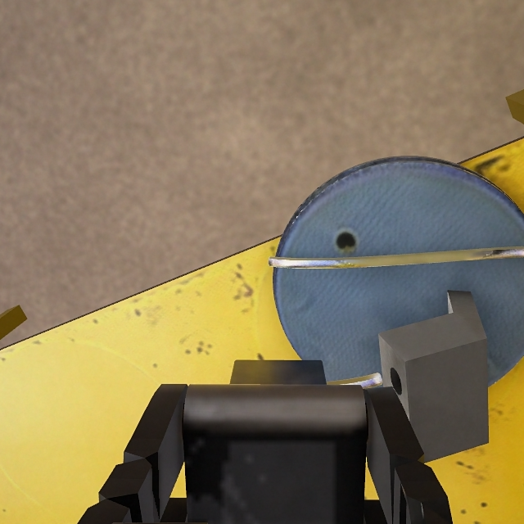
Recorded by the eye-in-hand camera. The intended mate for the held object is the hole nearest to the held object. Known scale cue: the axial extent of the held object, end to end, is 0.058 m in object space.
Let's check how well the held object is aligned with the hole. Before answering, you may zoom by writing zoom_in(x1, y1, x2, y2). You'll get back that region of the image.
zoom_in(330, 320, 450, 440)
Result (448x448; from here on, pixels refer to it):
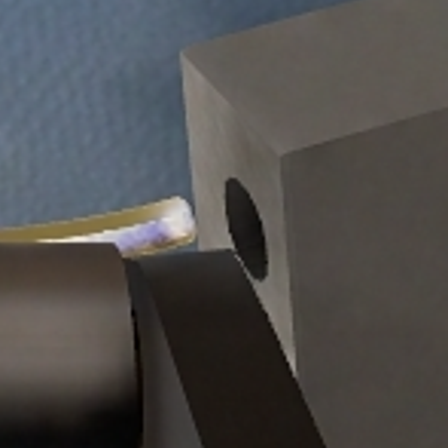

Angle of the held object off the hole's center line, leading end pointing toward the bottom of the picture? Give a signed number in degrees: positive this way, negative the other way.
+8.1

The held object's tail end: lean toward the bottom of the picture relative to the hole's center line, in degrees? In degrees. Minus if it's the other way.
-8.1

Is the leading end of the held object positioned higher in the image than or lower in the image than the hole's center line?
higher

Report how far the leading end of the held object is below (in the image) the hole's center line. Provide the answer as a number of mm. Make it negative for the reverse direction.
-1.8

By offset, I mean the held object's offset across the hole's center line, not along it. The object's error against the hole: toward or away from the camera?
Toward

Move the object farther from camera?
Yes
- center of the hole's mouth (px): [245, 229]
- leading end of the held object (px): [192, 219]
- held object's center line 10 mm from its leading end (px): [62, 236]
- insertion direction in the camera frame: [0.96, -0.23, 0.17]
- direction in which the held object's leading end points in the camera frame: [0.99, -0.10, 0.13]
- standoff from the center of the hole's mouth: 4.4 mm
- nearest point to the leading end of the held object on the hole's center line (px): [191, 244]
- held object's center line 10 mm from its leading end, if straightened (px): [67, 255]
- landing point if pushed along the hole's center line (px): [247, 203]
